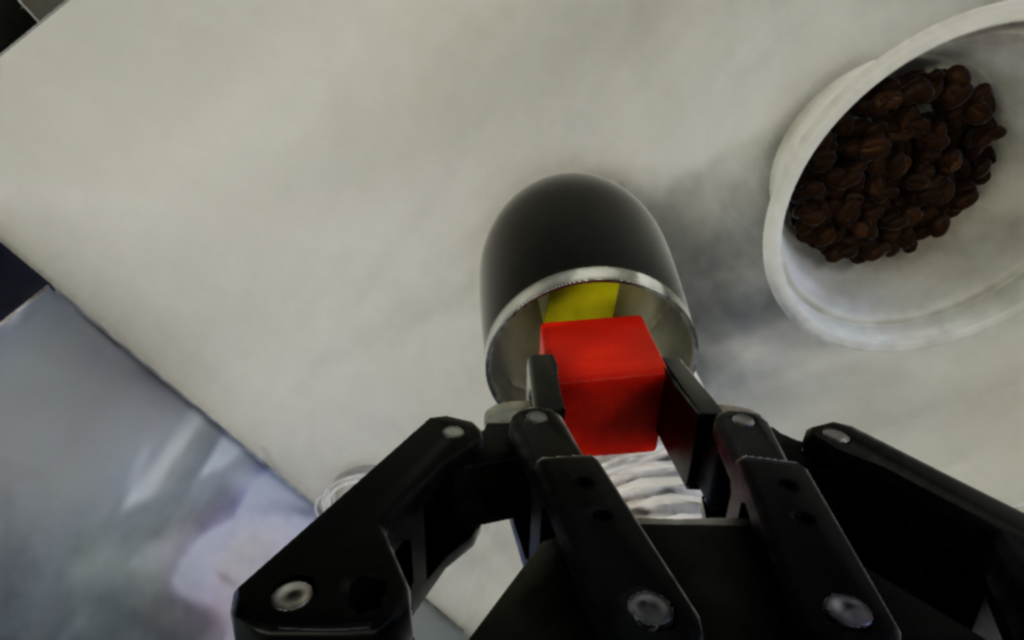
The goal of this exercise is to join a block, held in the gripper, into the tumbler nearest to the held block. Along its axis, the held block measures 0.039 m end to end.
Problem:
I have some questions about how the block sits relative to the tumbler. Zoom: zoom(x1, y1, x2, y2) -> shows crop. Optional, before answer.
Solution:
zoom(380, 170, 830, 620)
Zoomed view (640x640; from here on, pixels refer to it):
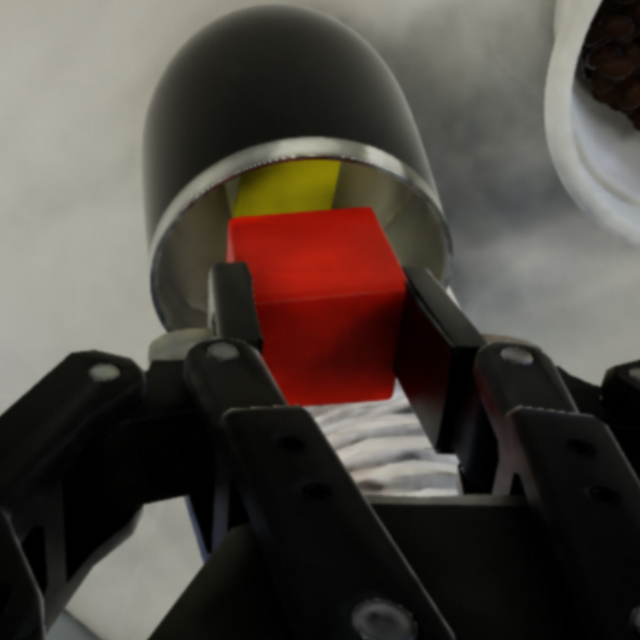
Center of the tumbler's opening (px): (300, 281)
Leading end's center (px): (295, 259)
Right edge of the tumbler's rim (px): (447, 253)
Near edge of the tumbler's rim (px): (276, 161)
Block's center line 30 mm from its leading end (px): (313, 339)
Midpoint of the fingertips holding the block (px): (314, 307)
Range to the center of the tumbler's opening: 21.1 cm
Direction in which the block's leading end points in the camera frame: [-0.01, -0.53, 0.85]
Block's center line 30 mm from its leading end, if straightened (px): (312, 345)
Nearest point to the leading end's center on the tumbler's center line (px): (303, 293)
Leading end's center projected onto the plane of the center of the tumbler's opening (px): (292, 247)

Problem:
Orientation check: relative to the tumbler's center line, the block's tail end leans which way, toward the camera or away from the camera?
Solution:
Toward

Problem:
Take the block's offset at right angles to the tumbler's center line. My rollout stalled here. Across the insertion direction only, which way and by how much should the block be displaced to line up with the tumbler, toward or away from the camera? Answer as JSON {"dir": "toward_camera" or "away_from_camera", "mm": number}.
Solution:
{"dir": "away_from_camera", "mm": 11.6}

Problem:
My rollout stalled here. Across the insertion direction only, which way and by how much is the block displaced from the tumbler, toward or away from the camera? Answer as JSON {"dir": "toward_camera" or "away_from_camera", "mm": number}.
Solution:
{"dir": "toward_camera", "mm": 11.6}

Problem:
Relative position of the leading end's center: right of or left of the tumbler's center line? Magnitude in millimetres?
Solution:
Left, 0.3 mm
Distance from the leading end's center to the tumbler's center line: 11.6 mm
